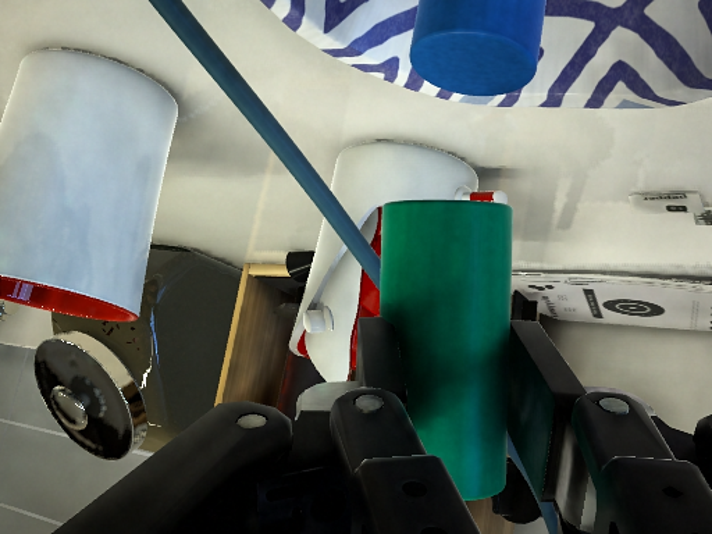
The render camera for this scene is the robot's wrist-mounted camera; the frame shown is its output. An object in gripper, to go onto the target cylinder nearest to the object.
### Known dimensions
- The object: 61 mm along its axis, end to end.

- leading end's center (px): (447, 204)
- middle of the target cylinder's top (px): (471, 68)
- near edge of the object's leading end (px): (450, 199)
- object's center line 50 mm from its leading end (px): (441, 434)
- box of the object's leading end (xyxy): [382, 199, 513, 209]
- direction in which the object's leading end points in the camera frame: [0.03, -1.00, -0.01]
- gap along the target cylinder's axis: 34.0 mm
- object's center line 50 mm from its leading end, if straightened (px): (409, 435)
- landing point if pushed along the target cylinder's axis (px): (470, 64)
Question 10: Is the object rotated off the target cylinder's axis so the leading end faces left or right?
left
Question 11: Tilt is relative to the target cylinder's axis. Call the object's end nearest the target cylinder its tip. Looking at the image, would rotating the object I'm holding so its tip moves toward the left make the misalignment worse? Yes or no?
Yes
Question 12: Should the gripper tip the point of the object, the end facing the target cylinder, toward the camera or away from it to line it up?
Away from it
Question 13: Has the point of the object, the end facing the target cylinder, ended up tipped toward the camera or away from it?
Toward the camera
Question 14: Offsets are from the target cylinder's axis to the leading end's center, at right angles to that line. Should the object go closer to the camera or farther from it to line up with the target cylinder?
Farther
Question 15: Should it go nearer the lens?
No
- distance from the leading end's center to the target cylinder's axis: 1.9 mm
